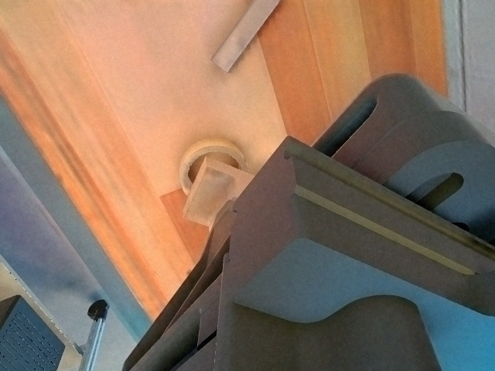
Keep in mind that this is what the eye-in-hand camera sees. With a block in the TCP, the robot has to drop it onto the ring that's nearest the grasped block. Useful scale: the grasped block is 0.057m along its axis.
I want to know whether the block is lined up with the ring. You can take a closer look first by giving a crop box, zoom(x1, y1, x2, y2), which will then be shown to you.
zoom(160, 80, 290, 210)
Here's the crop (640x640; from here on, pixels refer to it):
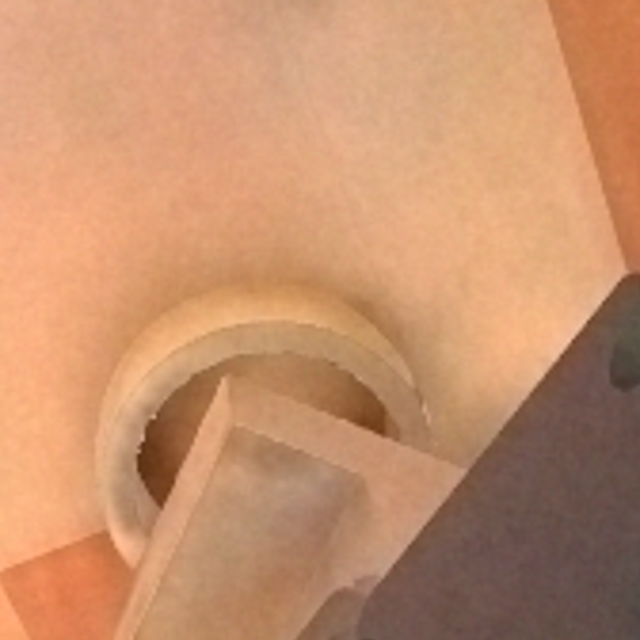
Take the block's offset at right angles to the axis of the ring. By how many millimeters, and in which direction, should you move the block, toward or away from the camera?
2.8 mm away from the camera
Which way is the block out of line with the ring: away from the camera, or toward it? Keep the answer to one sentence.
It is out of line toward the camera.
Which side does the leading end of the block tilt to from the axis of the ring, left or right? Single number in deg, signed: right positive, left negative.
1
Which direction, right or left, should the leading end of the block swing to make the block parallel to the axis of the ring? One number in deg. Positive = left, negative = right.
1
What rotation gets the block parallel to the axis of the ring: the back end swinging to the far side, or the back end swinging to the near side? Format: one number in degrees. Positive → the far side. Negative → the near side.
1
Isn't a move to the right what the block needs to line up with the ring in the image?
No
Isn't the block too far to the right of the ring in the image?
Yes
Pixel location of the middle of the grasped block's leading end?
[294, 542]
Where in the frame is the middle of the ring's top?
[271, 482]
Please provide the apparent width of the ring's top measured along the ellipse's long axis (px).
340 px
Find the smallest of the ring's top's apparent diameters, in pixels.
309 px
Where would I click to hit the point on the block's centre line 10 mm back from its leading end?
[302, 583]
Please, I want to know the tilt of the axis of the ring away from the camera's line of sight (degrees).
24 deg
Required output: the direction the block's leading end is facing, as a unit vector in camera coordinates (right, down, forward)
[-0.15, -0.40, 0.90]
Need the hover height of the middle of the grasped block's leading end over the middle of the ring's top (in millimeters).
23.3 mm
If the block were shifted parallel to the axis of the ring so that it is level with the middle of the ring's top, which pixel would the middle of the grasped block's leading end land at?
[274, 460]
